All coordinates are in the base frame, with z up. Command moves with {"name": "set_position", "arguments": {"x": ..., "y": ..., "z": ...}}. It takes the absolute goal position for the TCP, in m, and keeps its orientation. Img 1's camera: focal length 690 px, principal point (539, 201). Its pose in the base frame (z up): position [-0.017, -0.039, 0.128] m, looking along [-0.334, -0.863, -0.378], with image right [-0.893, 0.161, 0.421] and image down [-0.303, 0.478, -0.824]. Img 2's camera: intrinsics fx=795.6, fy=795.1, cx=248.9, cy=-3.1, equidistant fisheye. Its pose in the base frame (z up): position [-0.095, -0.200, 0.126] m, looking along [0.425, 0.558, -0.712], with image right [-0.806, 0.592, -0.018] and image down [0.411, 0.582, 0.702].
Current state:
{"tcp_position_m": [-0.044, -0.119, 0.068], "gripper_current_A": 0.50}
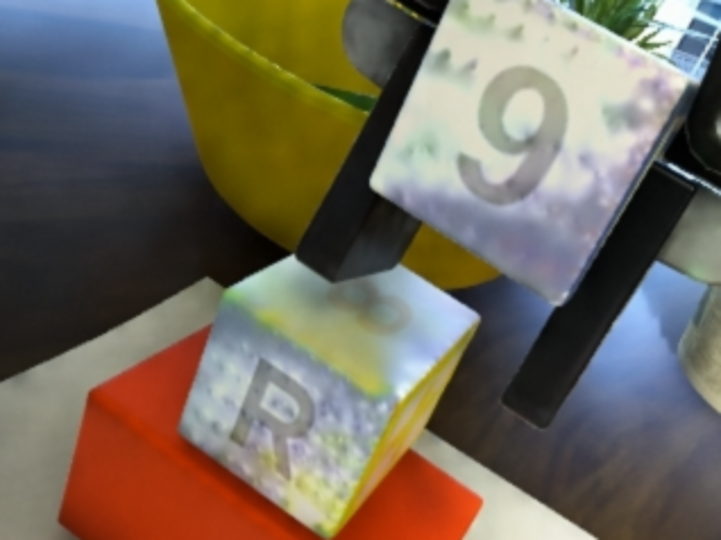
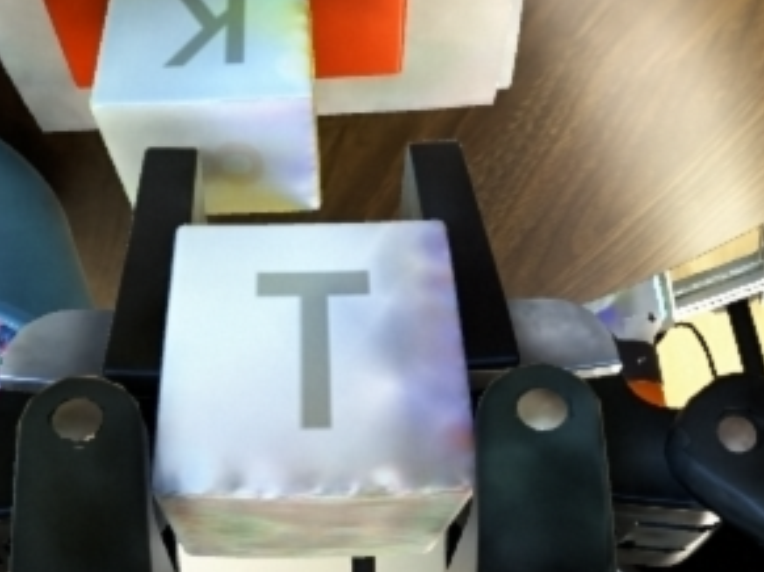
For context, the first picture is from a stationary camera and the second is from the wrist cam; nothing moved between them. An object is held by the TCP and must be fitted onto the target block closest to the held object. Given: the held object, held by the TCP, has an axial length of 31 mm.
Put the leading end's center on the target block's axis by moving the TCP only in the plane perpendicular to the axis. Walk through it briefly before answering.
Now at [-0.044, -0.119, 0.068]
Move by [0.013, -0.004, 0.000]
x: -0.044 + 0.013 = -0.031
y: -0.119 - 0.004 = -0.123
z: 0.068 + 0.000 = 0.068
So: {"name": "set_position", "arguments": {"x": -0.031, "y": -0.123, "z": 0.068}}

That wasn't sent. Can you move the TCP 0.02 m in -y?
{"name": "set_position", "arguments": {"x": -0.044, "y": -0.139, "z": 0.068}}
